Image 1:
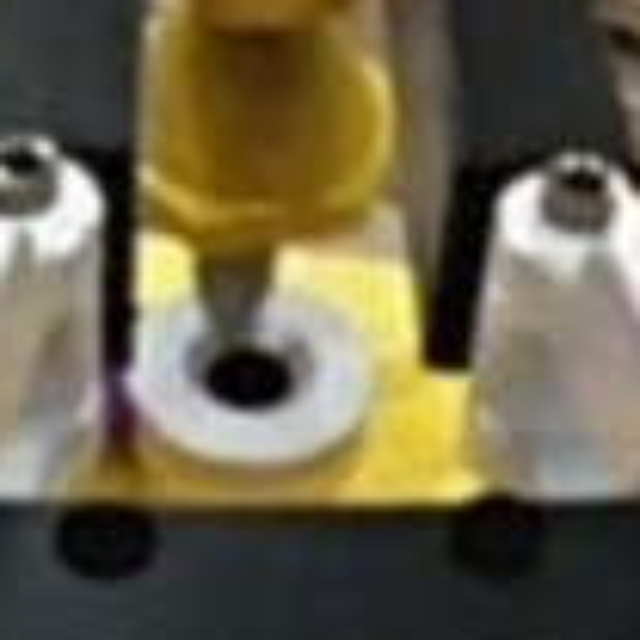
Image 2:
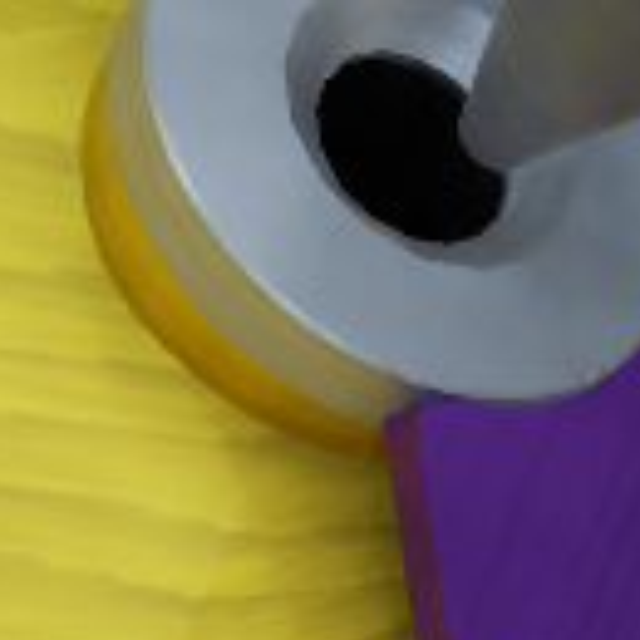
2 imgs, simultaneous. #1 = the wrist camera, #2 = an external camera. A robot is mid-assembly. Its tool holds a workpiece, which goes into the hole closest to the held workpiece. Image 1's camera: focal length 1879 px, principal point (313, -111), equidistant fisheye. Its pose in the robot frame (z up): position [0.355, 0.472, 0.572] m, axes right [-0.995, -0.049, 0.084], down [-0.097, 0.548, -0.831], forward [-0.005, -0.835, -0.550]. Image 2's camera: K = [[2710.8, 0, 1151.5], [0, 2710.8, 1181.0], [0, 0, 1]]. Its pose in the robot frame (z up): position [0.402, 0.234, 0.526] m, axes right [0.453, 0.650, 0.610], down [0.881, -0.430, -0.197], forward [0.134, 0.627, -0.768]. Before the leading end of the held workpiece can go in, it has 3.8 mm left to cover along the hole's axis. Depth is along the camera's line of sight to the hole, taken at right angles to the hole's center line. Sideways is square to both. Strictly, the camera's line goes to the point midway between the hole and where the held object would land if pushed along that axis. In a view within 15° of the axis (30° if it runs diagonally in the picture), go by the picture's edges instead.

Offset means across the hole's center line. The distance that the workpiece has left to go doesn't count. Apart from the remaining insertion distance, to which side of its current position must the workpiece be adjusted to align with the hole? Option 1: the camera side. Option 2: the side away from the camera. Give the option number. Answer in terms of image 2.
2
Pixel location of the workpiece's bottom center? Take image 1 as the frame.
(228, 339)
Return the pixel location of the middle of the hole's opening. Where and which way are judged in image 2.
(434, 123)
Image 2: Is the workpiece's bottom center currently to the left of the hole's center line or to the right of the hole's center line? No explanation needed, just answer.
Right
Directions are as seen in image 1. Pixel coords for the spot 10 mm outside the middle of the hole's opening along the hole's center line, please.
(256, 306)
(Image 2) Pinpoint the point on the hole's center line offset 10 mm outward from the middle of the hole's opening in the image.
(517, 22)
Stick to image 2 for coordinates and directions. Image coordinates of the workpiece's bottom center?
(491, 139)
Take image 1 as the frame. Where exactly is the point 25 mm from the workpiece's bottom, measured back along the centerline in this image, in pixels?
(240, 194)
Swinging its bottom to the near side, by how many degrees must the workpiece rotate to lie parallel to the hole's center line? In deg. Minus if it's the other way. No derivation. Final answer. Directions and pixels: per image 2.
-4
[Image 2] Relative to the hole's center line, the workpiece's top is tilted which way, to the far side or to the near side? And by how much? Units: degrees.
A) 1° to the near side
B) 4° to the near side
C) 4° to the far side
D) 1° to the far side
C
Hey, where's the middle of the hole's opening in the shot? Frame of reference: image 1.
(250, 364)
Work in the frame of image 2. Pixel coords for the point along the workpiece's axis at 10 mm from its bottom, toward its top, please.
(588, 34)
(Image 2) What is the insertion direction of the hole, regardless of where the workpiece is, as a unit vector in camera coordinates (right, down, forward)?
[-0.61, 0.20, 0.77]
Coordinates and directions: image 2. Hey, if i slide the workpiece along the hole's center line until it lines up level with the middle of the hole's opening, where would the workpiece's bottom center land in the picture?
(460, 175)
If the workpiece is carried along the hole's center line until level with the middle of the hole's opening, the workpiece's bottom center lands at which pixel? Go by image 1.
(226, 361)
